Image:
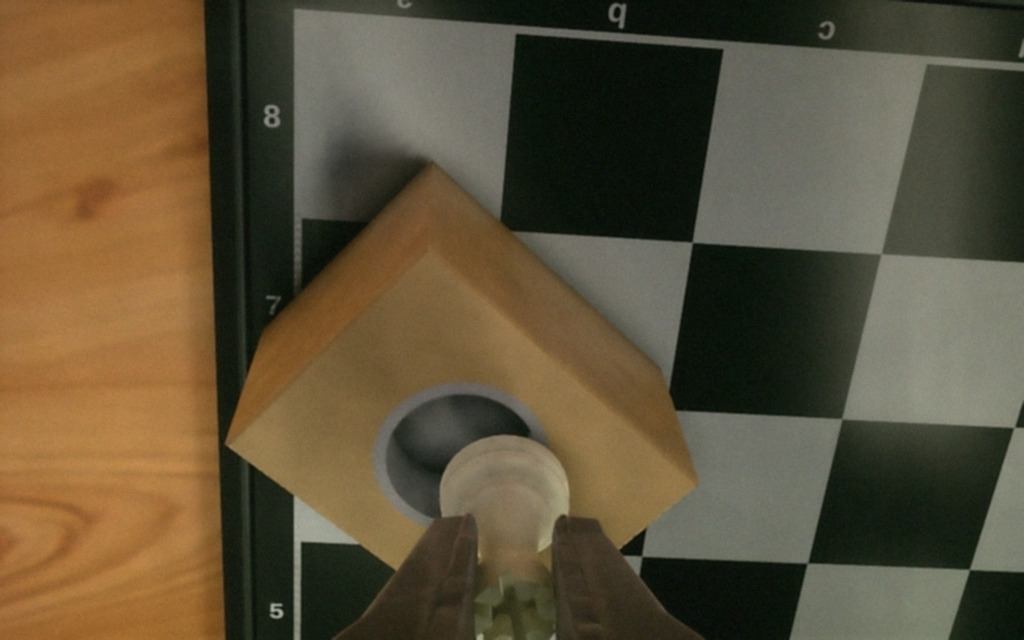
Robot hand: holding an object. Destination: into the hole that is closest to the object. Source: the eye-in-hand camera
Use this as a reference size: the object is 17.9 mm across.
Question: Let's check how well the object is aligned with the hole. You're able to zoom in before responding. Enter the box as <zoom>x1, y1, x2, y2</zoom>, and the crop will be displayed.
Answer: <zoom>300, 240, 700, 640</zoom>
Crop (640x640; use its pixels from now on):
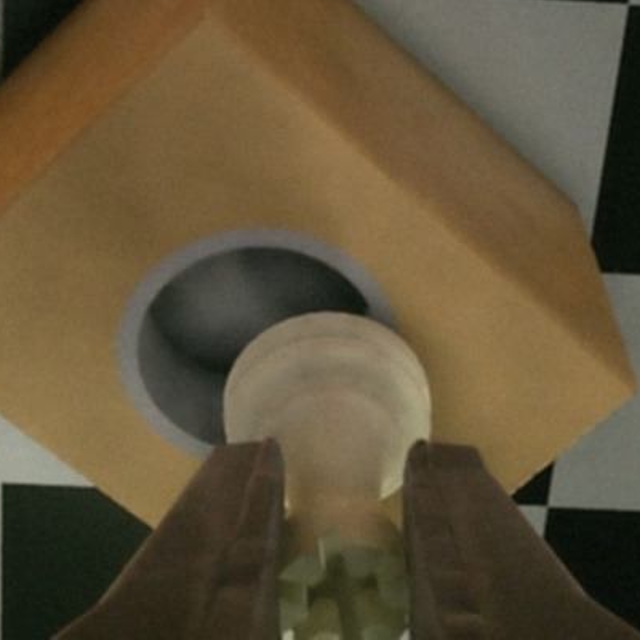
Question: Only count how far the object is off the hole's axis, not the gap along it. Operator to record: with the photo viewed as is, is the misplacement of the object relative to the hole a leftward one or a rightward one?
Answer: Rightward
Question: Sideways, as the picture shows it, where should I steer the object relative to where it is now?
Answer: Further left
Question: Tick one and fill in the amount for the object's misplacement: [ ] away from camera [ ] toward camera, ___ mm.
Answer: Away from camera, 3.4 mm
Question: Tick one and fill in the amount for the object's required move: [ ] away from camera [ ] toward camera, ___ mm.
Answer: Toward camera, 3.4 mm
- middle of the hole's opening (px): (258, 352)
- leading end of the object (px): (326, 397)
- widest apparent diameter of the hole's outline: 243 px
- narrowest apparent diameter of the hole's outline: 205 px
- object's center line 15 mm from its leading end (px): (334, 502)
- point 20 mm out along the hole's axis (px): (260, 491)
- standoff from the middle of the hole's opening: 2.5 mm
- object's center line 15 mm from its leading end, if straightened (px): (333, 503)
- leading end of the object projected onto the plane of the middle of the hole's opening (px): (325, 382)
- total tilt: 0°
